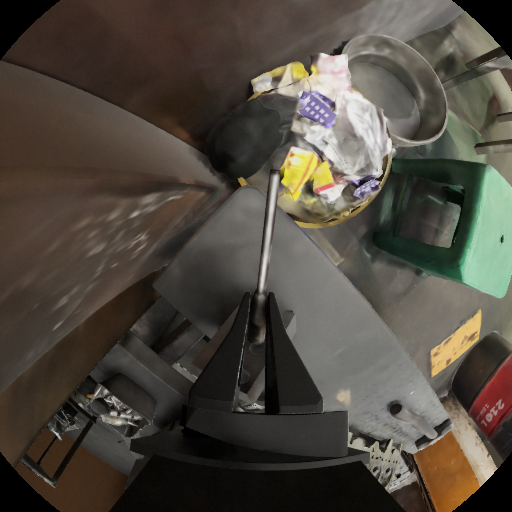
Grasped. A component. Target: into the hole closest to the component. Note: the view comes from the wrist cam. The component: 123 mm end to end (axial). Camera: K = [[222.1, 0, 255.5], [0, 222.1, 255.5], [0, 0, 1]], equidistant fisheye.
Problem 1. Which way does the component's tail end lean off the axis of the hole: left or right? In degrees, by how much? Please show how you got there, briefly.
Leading end at (255, 338)
50 mm back along its center line: (261, 288)
If it were straight, that would be at (242, 292)
The difference has a component of 19.5 px right
At about 1.59 px/mm, that's 19.5 / 1.59 = 12.3 mm
Its tail end leans asin(12.3 / 50) = 14° that way, so its leading end points left
Answer: Right, 14°
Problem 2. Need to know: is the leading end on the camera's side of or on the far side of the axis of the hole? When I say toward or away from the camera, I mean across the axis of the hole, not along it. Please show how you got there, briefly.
Leading end at (255, 338), hole at (258, 348)
Gap along the axis ≈ 9.1 mm
Pushed straight in, it lands at (256, 344)
Its miss has a component of 4.0 px away from the camera
Scale that way ≈ 1.01 px/mm
Offset = 4.0 / 1.01 = 4.0 mm
Answer: Far side
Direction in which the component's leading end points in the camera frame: [-0.09, 0.86, 0.50]
